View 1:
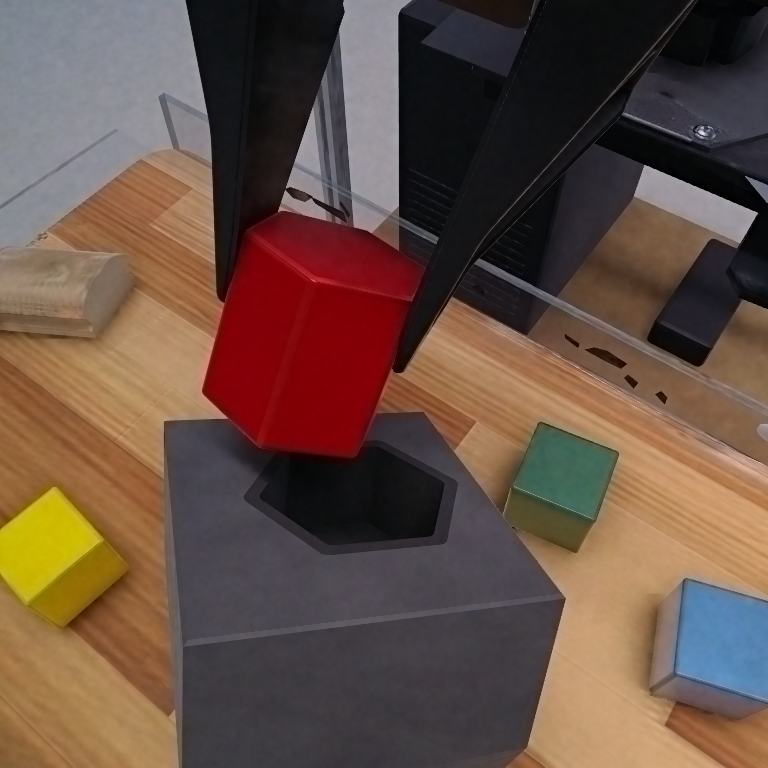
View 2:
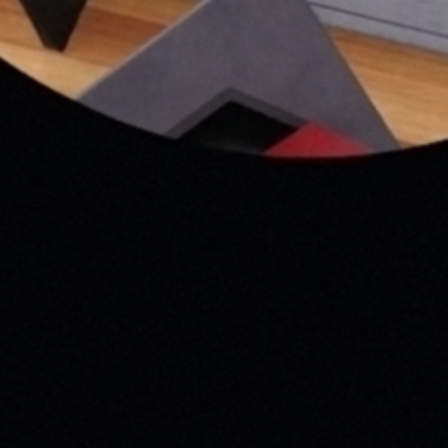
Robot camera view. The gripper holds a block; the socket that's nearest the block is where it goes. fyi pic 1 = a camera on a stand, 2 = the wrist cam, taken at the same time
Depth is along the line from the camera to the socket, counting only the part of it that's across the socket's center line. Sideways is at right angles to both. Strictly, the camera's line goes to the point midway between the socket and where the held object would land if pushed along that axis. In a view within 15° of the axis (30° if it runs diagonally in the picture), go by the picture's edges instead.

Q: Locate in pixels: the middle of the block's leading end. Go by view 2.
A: (317, 204)

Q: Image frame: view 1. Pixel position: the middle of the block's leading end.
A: (292, 407)

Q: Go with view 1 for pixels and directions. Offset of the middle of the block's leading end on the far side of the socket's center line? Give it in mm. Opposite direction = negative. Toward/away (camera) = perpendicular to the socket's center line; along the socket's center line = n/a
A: +7.2

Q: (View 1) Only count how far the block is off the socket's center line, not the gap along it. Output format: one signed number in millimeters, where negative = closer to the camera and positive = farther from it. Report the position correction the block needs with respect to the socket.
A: -7.2

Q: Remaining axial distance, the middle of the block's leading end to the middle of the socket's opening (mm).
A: 16.6 mm

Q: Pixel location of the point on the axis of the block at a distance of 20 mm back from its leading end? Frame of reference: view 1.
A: (316, 333)

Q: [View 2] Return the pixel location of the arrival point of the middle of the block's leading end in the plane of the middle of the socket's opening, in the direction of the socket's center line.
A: (305, 184)

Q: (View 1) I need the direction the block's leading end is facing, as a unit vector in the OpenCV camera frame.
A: [-0.33, 0.83, 0.45]

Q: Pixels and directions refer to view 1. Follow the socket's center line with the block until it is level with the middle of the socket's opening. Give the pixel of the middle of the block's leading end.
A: (287, 468)

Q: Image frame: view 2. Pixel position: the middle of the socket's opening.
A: (240, 182)

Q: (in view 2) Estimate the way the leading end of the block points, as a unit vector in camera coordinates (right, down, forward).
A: [0.09, -0.29, 0.95]

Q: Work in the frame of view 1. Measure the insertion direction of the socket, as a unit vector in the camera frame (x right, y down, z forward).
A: [-0.11, 0.91, 0.40]

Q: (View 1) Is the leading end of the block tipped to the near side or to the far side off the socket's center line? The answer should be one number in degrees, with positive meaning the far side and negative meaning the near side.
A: +5

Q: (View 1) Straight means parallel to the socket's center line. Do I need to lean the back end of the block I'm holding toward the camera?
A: No.

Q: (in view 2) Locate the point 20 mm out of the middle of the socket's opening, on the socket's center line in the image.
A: (246, 207)

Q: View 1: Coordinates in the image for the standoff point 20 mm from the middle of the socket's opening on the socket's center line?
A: (365, 414)

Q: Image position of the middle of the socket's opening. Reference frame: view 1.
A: (356, 490)

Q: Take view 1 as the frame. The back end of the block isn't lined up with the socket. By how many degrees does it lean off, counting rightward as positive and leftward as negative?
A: +13°

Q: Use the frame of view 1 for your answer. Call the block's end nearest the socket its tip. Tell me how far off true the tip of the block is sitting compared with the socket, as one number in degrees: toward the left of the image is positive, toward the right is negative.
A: 13°
